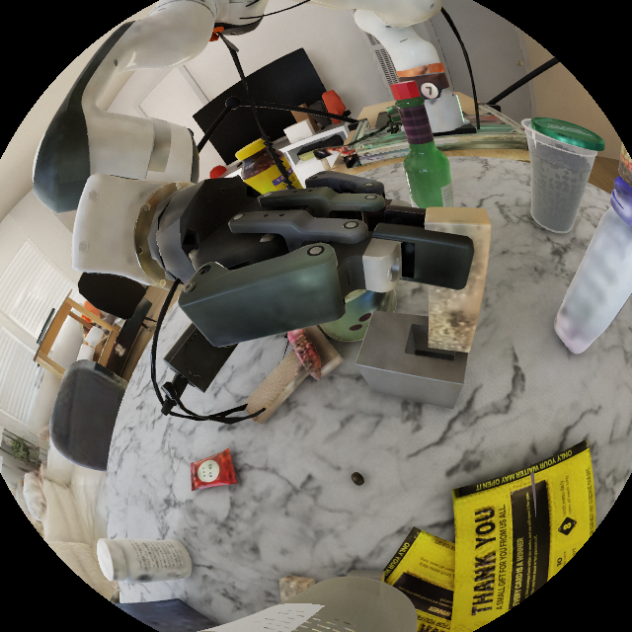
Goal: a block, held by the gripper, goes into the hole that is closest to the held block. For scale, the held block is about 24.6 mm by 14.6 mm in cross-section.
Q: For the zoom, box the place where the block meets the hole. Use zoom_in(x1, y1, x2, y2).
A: zoom_in(330, 190, 550, 410)
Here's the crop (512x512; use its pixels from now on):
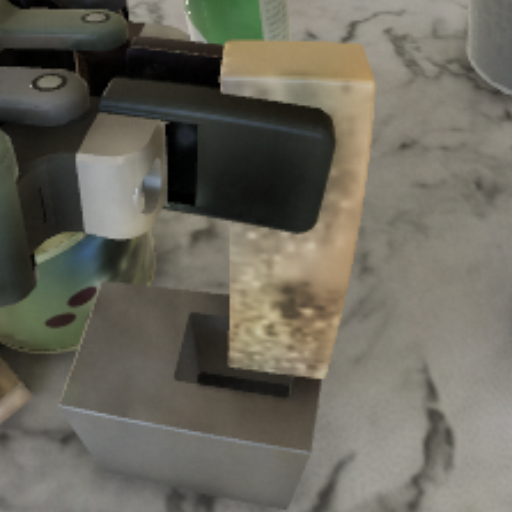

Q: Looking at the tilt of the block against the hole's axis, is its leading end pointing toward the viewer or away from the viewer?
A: Toward

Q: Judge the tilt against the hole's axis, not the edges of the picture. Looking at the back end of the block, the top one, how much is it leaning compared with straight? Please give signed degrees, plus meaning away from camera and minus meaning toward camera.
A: +9°

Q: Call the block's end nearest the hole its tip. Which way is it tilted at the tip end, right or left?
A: left

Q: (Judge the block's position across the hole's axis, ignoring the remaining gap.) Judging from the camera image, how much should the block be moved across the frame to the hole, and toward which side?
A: 10.7 mm toward the left

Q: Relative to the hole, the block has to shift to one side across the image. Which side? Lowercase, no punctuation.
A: left

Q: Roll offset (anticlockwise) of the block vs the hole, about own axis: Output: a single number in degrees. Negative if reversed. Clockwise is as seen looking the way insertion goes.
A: +2

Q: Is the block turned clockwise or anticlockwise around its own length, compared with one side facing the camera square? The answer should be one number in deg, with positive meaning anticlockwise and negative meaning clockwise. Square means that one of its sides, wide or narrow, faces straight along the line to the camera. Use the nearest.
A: +2

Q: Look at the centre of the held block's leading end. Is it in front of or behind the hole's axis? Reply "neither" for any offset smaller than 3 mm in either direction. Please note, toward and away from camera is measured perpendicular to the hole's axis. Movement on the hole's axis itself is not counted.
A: neither

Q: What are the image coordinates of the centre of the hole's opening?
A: (237, 353)

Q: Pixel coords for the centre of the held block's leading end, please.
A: (279, 350)

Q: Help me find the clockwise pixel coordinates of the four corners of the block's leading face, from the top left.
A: (235, 321), (327, 332), (325, 380), (227, 368)

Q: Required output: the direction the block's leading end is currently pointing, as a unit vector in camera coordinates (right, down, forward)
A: [0.33, 0.67, 0.67]

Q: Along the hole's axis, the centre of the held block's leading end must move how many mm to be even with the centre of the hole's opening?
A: 3.5 mm

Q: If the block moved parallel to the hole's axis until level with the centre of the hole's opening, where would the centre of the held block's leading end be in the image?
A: (278, 356)

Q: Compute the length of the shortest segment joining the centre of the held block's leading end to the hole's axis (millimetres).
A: 10.7 mm
